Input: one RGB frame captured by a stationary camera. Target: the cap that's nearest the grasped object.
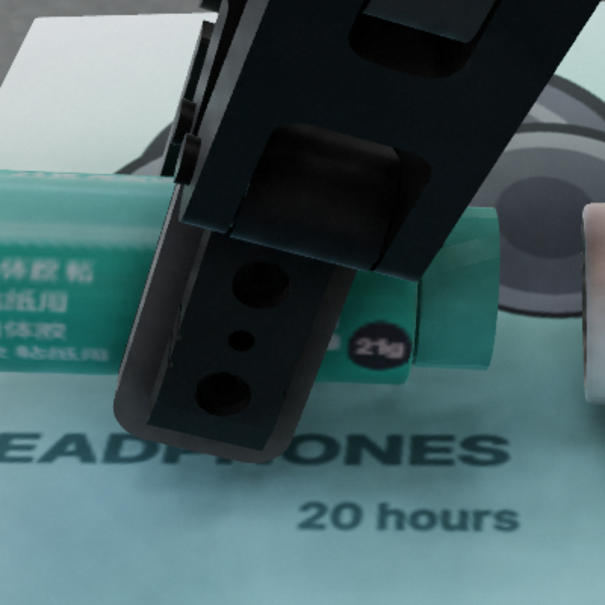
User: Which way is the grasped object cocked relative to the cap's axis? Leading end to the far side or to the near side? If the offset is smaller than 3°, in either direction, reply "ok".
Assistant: far side

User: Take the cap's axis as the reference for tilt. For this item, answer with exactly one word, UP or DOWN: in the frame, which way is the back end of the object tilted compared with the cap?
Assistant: UP

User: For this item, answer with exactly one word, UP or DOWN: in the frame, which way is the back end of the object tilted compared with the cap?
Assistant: UP

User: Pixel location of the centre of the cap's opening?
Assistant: (584, 303)

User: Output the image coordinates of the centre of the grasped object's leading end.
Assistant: (490, 288)

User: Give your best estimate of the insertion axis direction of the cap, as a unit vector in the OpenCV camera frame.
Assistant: [1.00, -0.01, -0.07]

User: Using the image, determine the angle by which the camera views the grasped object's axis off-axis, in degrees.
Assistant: 83.5°

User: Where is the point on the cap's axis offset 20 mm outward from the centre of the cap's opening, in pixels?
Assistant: (429, 305)

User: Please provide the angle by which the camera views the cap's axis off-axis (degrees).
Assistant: 88.6°

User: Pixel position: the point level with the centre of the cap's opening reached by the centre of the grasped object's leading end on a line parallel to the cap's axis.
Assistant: (584, 287)
